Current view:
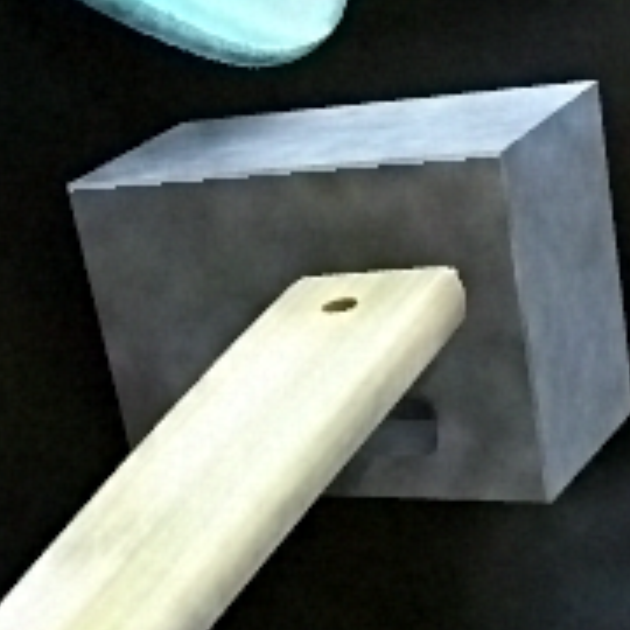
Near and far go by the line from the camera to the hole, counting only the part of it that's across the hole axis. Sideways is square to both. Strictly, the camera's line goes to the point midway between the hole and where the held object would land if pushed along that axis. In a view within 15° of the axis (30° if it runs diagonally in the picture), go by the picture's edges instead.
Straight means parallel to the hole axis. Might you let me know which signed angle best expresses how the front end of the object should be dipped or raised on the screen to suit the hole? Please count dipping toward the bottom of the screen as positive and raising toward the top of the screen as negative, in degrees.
+7°

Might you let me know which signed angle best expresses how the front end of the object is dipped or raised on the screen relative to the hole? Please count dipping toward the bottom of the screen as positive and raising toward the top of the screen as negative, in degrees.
-7°

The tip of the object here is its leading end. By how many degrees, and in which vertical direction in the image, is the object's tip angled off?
7° up

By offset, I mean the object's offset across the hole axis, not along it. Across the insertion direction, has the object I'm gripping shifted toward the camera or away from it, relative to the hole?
It has shifted toward the camera.

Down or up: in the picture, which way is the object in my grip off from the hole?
up

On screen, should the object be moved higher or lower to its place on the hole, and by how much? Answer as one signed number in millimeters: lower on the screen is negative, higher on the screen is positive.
-12.3 mm
